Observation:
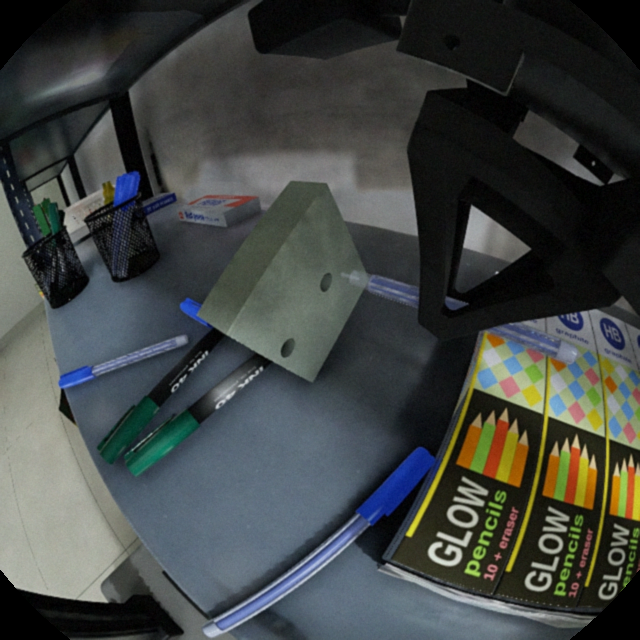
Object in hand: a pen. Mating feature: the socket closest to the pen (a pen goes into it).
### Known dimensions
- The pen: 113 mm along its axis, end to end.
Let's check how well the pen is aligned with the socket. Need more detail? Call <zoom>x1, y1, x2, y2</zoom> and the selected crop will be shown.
<zoom>270, 210, 390, 330</zoom>
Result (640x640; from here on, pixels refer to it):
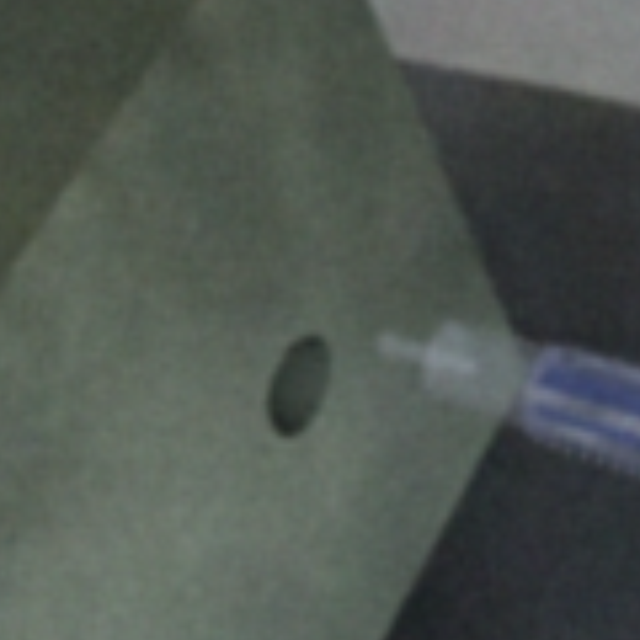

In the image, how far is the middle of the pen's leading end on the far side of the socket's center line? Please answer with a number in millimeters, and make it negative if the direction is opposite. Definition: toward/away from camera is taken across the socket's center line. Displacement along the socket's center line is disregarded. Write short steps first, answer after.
Leading end at (377, 341), socket at (300, 386)
Gap along the axis ≈ 6.9 mm
Pushed straight in, it lands at (317, 322)
Its miss has a component of 3.0 px toward the camera
Scale that way ≈ 5.4 px/mm
Offset = 3.0 / 5.4 = 0.6 mm
Answer: -0.6

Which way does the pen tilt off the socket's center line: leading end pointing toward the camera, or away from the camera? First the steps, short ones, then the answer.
Leading end at (377, 341)
20 mm back along its center line: (562, 396)
If it were straight, that would be at (567, 401)
The difference has a component of 6.1 px toward the camera
At about 4.19 px/mm, that's 6.1 / 4.19 = 1.5 mm
Its tail end leans asin(1.5 / 20) = 4° that way, so its leading end points away from the camera
Answer: away

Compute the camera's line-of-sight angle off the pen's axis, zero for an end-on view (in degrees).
57

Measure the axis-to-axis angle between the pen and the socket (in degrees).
4
